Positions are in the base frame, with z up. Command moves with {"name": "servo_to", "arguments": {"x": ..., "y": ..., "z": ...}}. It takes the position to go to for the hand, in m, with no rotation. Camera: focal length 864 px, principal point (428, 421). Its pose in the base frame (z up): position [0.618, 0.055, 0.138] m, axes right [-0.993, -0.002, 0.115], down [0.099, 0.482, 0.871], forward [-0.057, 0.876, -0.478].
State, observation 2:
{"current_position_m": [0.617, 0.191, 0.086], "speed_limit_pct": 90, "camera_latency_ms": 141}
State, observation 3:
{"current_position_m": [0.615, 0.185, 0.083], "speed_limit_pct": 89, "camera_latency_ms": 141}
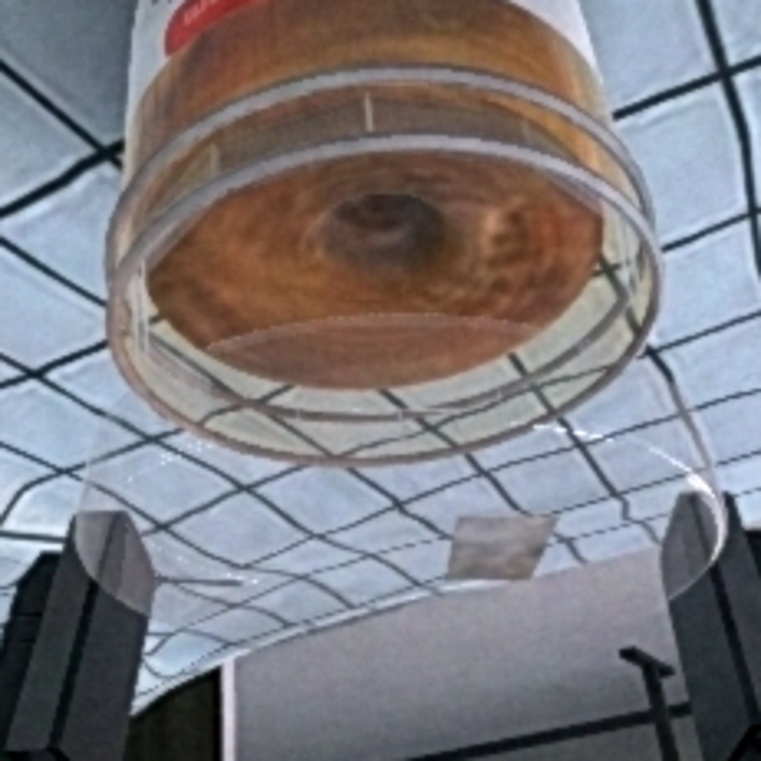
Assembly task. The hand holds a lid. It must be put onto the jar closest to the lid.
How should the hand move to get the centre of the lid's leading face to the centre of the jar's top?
{"name": "servo_to", "arguments": {"x": 0.614, "y": 0.181, "z": 0.060}}
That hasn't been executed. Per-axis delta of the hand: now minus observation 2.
[-0.002, -0.006, -0.003]
